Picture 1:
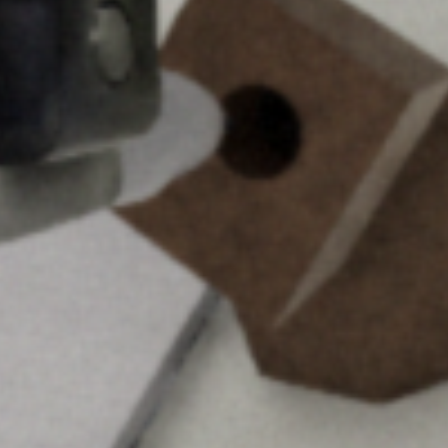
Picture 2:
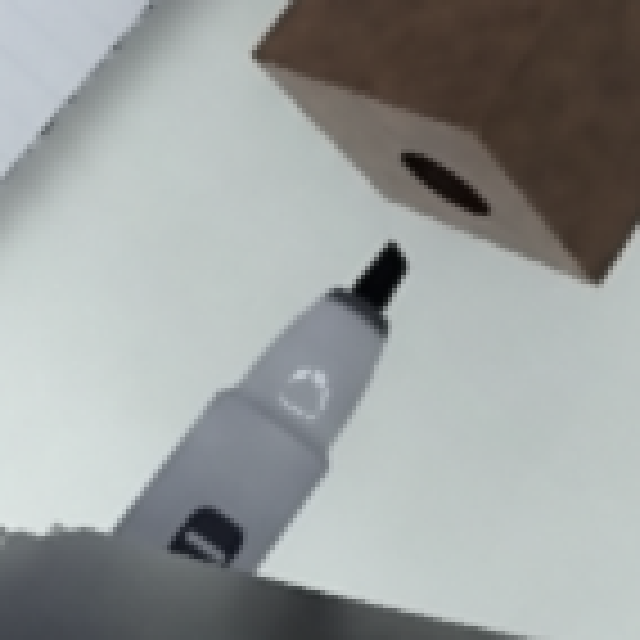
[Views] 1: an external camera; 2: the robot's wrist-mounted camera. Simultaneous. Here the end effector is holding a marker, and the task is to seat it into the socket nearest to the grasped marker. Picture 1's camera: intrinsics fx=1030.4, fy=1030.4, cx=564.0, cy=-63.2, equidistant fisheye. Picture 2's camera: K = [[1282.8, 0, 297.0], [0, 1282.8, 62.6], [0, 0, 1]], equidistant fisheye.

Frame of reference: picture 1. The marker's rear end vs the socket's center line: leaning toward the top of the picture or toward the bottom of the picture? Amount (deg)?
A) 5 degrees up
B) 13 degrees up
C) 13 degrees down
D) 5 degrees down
A
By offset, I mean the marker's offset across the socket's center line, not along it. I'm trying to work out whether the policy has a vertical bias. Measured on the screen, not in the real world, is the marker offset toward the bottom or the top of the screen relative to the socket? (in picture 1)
Top
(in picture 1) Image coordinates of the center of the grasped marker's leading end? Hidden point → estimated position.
[222, 120]
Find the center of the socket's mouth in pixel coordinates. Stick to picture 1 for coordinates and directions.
[255, 132]
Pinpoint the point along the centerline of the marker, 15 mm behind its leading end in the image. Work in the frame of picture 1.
[171, 124]
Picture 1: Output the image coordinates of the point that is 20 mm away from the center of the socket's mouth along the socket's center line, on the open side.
[199, 152]
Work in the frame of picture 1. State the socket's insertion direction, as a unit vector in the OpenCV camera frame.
[0.06, 0.05, 1.00]
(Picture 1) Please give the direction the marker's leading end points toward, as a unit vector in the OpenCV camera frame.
[0.09, 0.14, 0.99]
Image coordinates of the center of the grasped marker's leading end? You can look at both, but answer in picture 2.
[401, 251]
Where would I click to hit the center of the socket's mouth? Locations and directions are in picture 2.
[445, 184]
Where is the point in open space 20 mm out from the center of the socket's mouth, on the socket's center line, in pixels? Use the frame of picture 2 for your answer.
[356, 311]
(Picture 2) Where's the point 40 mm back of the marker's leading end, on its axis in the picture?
[210, 516]
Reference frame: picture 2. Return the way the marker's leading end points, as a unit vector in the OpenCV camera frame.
[0.58, -0.74, 0.34]
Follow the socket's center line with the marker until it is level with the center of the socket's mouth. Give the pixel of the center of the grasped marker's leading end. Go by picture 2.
[450, 180]
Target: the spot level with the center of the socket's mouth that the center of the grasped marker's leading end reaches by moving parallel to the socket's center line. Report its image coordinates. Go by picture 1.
[252, 111]
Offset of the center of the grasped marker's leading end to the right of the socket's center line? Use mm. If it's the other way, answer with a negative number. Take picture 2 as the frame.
0.3
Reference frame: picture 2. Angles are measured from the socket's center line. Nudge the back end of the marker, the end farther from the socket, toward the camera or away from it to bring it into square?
Away from it
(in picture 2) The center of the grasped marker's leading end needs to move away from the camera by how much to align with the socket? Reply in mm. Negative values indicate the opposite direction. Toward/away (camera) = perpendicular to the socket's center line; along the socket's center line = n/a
3.0
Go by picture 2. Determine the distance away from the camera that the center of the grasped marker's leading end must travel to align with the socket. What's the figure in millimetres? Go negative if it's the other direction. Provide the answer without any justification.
3.0
